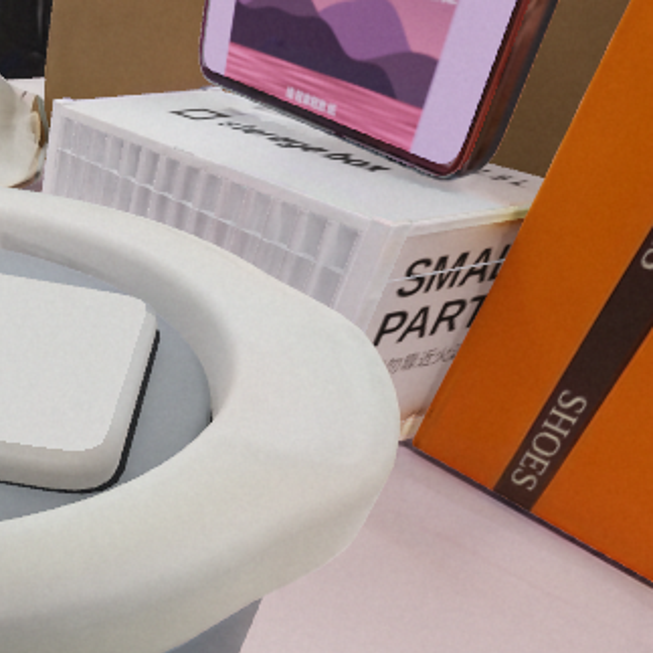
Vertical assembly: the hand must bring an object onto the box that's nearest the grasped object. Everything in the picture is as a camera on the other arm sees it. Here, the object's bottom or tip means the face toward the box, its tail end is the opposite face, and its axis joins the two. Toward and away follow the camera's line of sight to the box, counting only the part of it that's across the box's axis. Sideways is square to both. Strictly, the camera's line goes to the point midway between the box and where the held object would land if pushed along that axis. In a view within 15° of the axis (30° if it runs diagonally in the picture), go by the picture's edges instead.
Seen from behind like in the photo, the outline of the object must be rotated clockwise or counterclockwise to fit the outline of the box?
counterclockwise
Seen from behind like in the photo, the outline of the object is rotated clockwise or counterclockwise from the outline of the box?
clockwise
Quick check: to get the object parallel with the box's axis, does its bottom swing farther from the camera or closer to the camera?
Closer
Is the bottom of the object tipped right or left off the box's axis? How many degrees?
Right, 5°
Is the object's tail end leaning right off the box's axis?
No
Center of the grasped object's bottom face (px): (314, 123)
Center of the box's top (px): (279, 139)
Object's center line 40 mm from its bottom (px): (341, 8)
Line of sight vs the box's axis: 79°
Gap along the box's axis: 7 mm
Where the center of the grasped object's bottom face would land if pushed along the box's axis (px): (308, 141)
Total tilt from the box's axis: 11°
